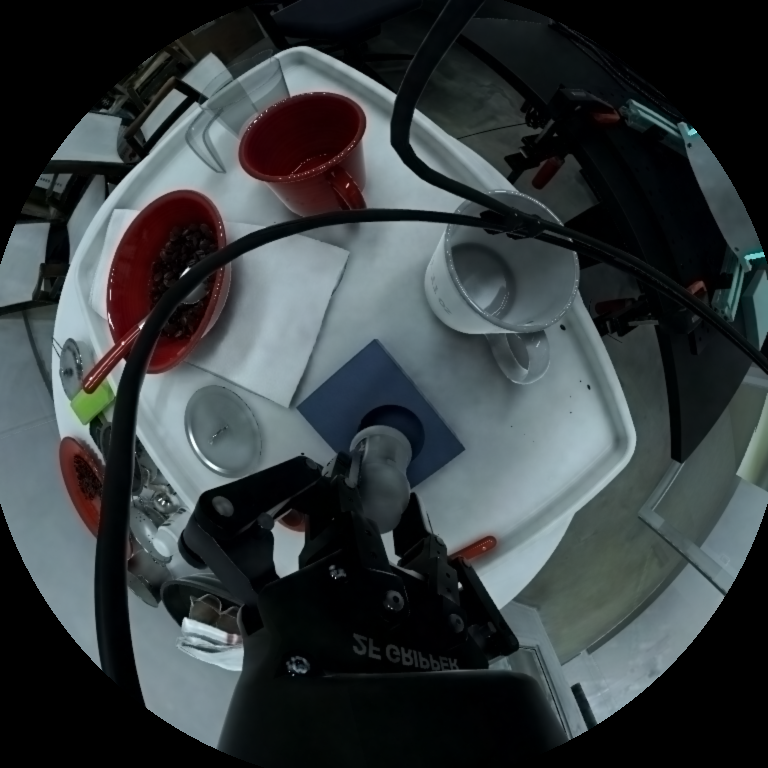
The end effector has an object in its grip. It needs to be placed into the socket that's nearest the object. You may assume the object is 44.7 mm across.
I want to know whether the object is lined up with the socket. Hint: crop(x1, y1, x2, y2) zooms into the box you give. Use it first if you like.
crop(300, 360, 490, 550)
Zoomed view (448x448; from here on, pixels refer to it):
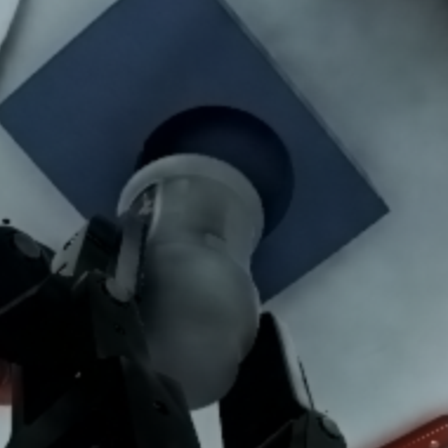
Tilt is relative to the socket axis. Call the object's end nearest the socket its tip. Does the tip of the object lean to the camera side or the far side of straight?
It leans to the camera side, by 6.4°.
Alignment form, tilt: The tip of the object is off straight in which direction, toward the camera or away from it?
The tip is off straight by 6.4° toward the camera.
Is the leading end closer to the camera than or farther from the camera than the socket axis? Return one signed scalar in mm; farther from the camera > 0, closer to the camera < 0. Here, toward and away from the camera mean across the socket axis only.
+10.6
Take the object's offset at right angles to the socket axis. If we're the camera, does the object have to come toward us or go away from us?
toward us
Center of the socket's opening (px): (213, 183)
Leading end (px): (190, 218)
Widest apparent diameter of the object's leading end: 145 px
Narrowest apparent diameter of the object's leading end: 124 px
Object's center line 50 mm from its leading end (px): (179, 319)
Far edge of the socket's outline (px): (207, 254)
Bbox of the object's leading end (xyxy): [118, 152, 263, 277]
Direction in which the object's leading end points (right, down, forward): [0.04, -0.27, 0.96]
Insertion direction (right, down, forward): [0.03, -0.16, 0.99]
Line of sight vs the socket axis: 20.4°
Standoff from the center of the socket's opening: 4.0 mm
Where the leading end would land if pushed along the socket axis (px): (190, 213)
